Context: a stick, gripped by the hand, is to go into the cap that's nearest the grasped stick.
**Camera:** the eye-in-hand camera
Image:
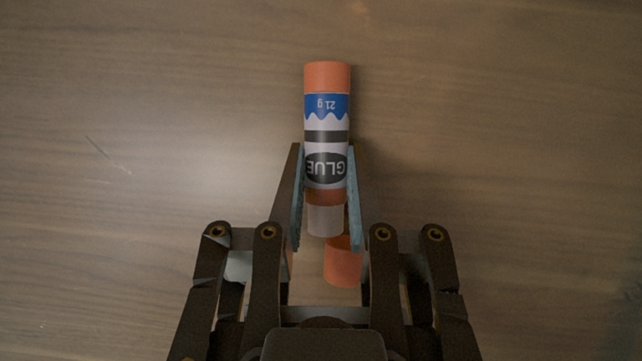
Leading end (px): x=325, y=230
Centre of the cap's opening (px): x=345, y=242
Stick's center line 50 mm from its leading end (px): x=326, y=152
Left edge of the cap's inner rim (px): x=327, y=240
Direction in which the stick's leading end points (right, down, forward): [-0.01, 0.97, 0.22]
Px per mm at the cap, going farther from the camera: 0.6
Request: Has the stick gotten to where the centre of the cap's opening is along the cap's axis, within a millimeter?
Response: No
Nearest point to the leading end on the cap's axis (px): x=346, y=231
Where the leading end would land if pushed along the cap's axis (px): x=324, y=240
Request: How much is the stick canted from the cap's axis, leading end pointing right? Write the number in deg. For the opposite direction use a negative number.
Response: 4
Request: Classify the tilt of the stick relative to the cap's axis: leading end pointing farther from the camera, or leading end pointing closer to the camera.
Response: Farther
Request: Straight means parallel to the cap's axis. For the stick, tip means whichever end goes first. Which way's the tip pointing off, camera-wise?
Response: Away from the camera.
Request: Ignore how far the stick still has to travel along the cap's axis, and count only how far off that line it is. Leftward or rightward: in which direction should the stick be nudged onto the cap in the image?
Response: Rightward
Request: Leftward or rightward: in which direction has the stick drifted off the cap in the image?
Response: Leftward
